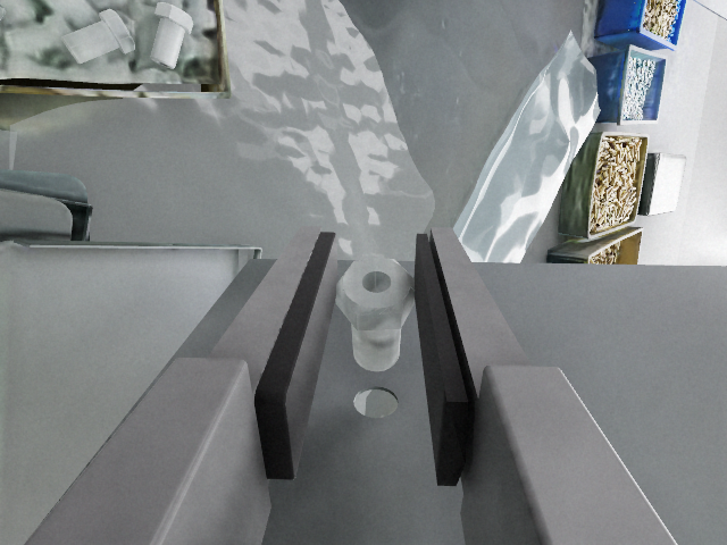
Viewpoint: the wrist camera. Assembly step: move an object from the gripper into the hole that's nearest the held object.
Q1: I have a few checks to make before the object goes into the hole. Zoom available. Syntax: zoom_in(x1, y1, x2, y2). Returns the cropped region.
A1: zoom_in(290, 210, 530, 450)
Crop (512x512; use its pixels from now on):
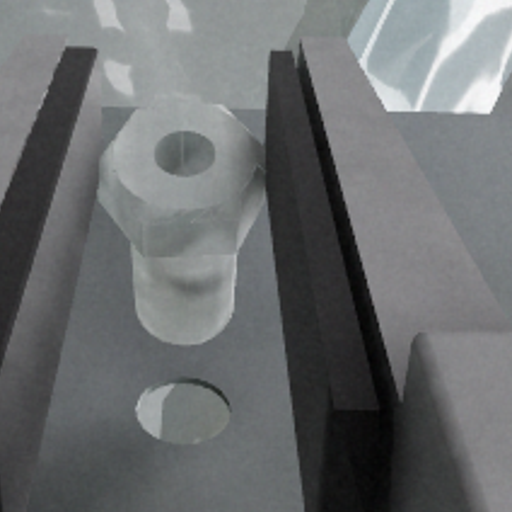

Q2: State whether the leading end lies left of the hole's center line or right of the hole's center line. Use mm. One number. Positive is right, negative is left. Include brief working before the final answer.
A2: Leading end at (184, 305), hole at (183, 409)
Gap along the axis ≈ 15.3 mm
Pushed straight in, it lands at (183, 411)
Its miss has a component of 0.2 px right
Scale that way ≈ 8.31 px/mm
Offset = 0.2 / 8.31 = 0.0 mm
=> 0.0

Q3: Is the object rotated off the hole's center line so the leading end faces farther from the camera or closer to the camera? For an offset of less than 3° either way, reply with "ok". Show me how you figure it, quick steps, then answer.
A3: If it were straight, the object would be seen about 54° from end-on
It's seen about 33° from end-on
Its rear end leans 54 - 33 = 21° closer to the camera, so its leading end points farther from the camera
=> Farther

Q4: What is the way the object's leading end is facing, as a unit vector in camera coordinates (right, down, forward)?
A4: [0.02, 0.70, 0.71]

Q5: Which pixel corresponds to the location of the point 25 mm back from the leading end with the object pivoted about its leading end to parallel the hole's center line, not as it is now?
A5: (185, 100)
